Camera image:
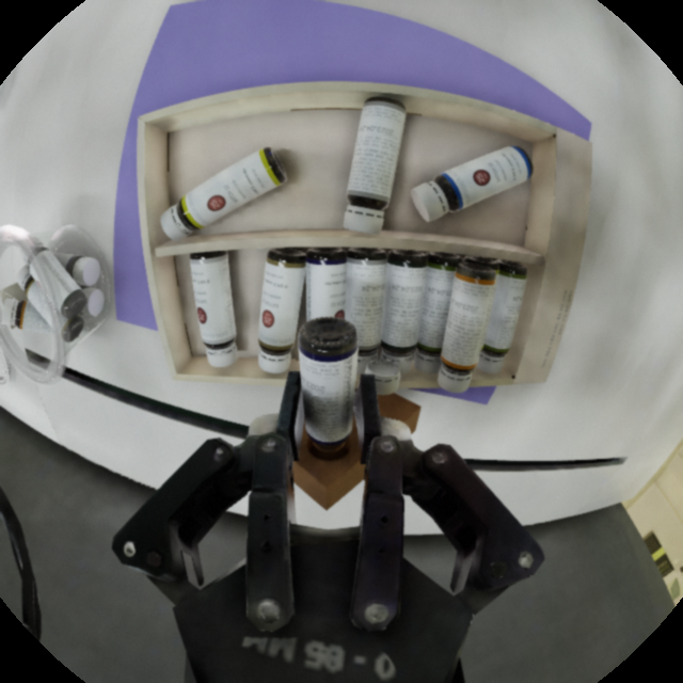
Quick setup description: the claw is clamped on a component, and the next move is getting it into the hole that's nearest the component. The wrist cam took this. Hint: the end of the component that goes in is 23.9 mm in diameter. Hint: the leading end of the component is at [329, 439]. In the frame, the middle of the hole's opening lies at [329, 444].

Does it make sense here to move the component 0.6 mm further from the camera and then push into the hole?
Not yet. Tilt the component's rear end 8 degrees further from the camera, pivoting on its leading end. Then make that move, and push it straight in.
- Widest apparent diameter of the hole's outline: 45 px
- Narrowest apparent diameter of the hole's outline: 32 px
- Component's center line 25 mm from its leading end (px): [328, 408]
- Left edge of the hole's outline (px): [306, 443]
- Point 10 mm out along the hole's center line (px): [329, 431]
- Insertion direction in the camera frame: [-0.03, 0.89, 0.45]
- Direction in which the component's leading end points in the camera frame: [-0.02, 0.82, 0.57]
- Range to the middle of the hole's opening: 16.7 cm
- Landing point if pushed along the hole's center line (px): [329, 444]
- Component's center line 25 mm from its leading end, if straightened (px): [329, 404]
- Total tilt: 8 degrees
